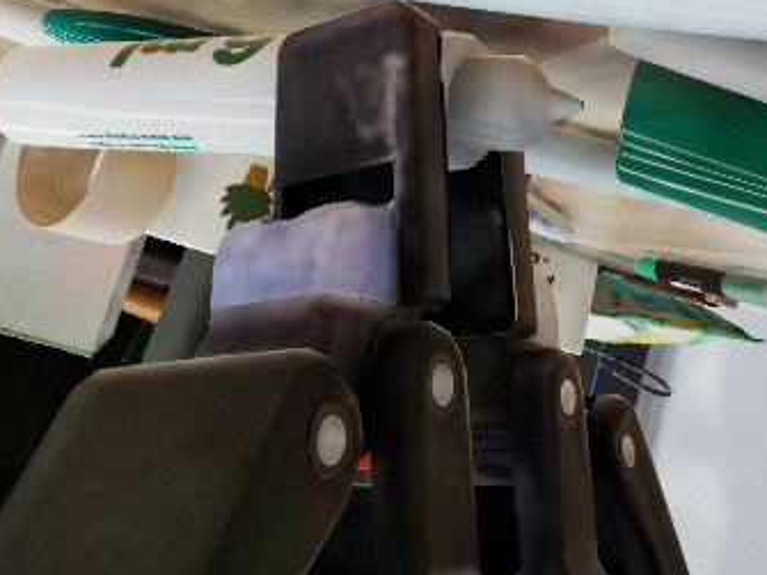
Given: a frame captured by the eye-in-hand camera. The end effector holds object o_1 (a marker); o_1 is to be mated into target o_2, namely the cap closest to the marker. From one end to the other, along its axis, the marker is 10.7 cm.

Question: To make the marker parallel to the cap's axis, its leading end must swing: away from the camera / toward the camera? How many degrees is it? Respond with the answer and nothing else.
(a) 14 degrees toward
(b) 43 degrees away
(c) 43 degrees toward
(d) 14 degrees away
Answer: d
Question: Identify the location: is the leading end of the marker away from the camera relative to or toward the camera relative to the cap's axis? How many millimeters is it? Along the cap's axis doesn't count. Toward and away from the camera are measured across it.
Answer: 0 mm
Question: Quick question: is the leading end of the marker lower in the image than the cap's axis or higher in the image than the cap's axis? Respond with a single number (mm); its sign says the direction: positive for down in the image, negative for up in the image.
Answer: 0
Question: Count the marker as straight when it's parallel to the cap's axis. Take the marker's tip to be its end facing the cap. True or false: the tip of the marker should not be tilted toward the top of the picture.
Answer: True
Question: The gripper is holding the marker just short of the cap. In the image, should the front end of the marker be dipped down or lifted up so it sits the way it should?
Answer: down
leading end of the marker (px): (582, 105)
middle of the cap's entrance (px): (632, 115)
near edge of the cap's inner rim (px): (624, 113)
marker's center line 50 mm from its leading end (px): (267, 99)
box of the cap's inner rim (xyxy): [617, 56, 647, 174]
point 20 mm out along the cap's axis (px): (471, 80)
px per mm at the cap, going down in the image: 8.6
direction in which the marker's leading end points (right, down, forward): [0.82, -0.03, -0.57]
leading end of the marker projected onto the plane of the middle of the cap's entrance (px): (633, 115)
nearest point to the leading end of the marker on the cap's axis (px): (582, 104)
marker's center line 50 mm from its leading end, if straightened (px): (226, 28)
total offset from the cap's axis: 0 mm
